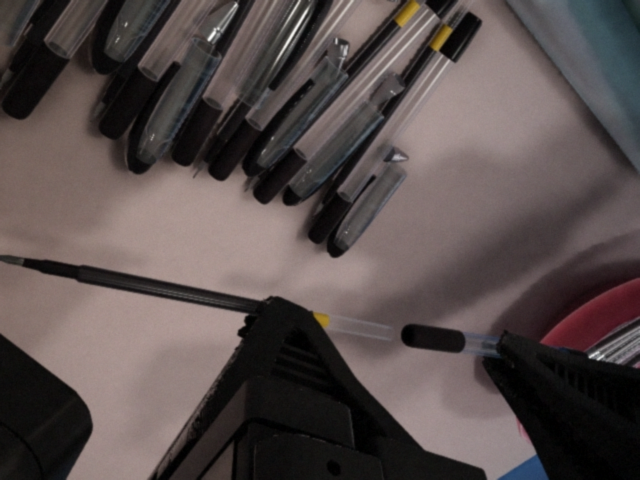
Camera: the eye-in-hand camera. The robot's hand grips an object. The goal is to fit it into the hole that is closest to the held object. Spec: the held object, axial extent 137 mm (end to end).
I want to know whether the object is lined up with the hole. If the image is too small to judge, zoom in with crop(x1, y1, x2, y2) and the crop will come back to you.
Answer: crop(310, 270, 440, 400)
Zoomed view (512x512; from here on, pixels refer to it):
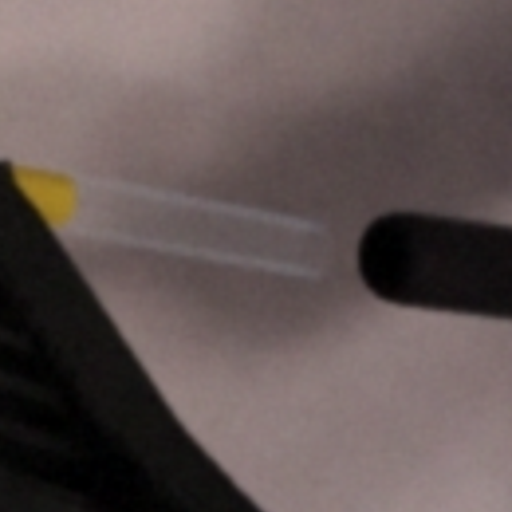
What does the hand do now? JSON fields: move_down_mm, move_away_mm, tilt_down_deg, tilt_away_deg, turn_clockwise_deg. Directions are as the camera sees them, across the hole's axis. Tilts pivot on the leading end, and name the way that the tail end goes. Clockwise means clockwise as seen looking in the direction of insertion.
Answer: {"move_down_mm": -0.7, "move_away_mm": -0.3, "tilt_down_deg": 1, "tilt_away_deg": 3, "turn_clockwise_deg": 0}
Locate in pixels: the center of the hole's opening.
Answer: [386, 255]
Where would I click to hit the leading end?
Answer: [315, 250]
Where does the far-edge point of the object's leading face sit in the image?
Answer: [296, 247]
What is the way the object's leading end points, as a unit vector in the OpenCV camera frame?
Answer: [0.81, 0.24, 0.54]
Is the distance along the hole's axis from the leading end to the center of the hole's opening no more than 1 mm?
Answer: No
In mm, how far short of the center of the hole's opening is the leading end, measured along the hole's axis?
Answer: 8.7 mm
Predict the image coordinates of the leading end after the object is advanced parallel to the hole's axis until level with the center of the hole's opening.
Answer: [383, 262]
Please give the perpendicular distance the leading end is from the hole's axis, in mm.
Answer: 0.8 mm
